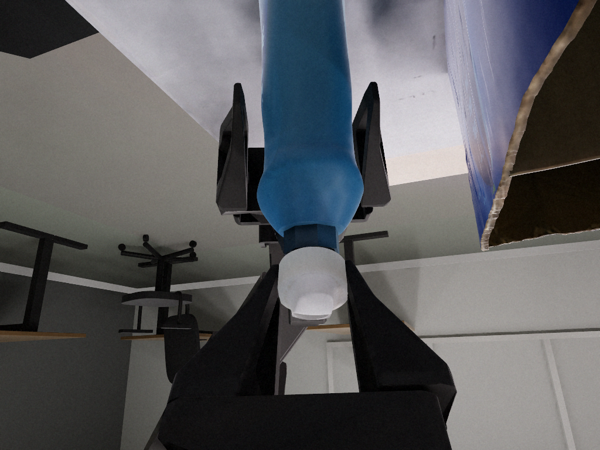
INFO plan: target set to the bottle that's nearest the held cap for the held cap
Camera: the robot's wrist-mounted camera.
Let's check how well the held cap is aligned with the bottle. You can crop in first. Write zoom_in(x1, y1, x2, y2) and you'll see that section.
zoom_in(260, 220, 380, 340)
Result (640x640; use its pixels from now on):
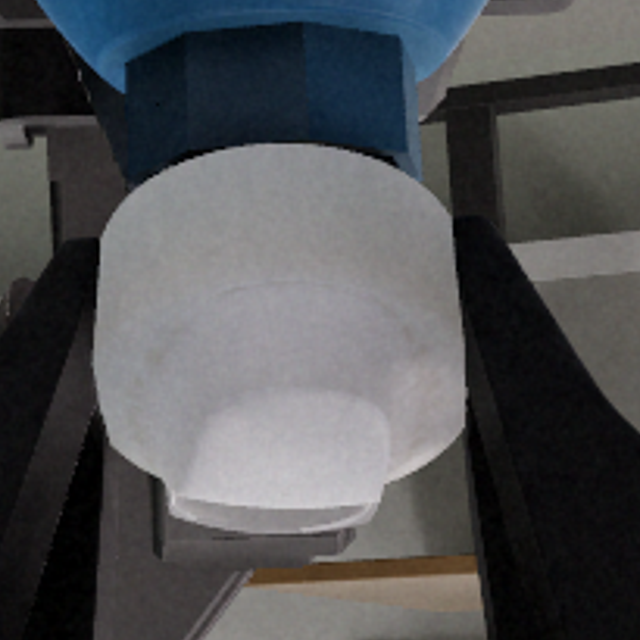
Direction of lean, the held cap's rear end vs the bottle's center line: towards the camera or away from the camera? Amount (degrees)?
Towards, 26 degrees
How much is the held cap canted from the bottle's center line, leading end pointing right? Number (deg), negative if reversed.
+1
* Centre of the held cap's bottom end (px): [279, 263]
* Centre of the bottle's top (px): [276, 180]
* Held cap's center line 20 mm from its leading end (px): [284, 460]
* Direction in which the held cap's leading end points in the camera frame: [0.01, -0.71, 0.70]
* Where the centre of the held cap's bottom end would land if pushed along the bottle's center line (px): [275, 179]
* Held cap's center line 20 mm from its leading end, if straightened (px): [290, 497]
